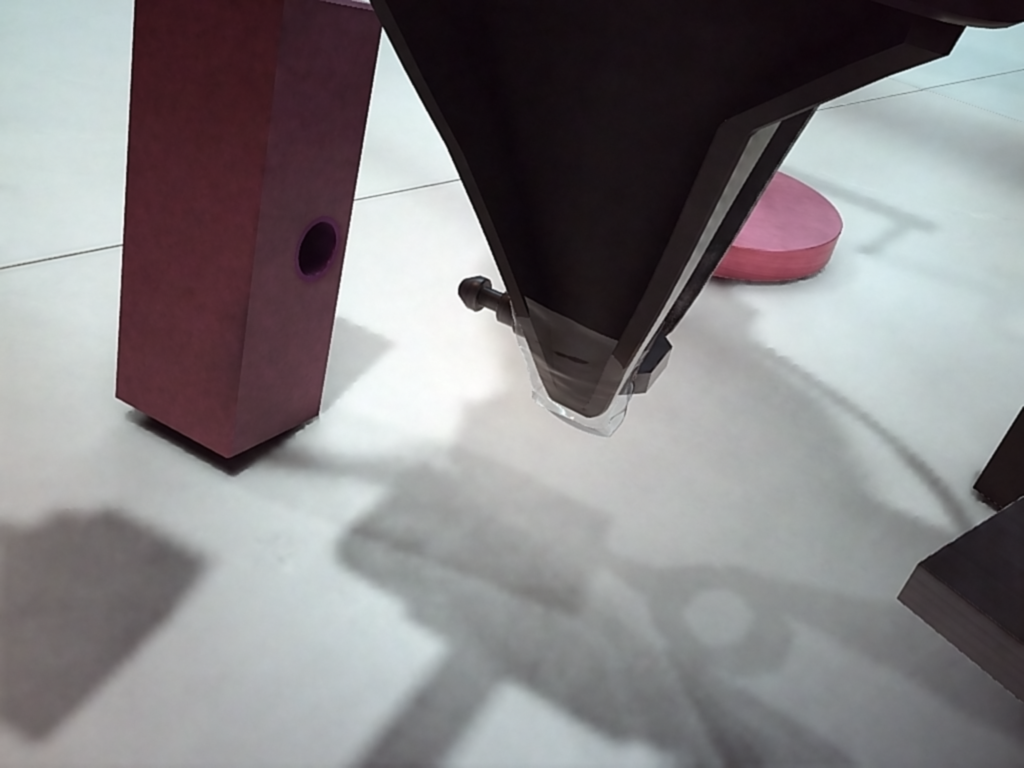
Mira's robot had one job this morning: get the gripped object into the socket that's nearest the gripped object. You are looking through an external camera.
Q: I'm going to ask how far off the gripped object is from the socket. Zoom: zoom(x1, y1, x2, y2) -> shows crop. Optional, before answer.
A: zoom(300, 130, 590, 420)
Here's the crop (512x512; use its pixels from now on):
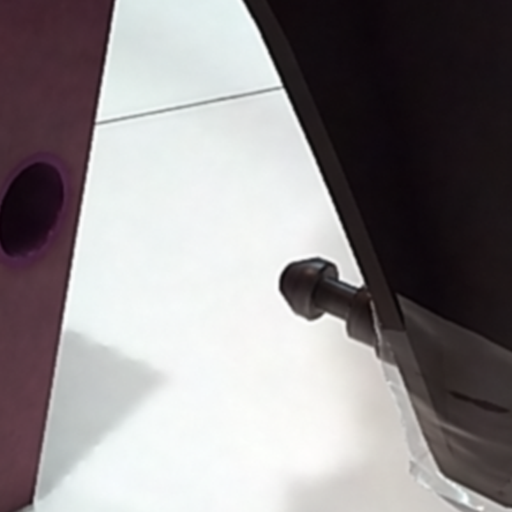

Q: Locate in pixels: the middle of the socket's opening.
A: (31, 210)

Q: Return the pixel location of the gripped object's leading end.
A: (285, 276)

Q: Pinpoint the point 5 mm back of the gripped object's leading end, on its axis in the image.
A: (329, 295)

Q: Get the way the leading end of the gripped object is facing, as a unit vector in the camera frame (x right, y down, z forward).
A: [-0.86, -0.39, 0.33]

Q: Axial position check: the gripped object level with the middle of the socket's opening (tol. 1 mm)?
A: no

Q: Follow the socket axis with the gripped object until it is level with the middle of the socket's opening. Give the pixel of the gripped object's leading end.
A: (57, 184)

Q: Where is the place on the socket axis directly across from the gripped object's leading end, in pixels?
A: (261, 306)

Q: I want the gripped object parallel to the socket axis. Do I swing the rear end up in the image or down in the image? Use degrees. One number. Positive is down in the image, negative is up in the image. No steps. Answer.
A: -1

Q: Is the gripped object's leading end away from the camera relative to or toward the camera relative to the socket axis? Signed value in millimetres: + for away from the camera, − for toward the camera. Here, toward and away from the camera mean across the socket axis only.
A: 2.5
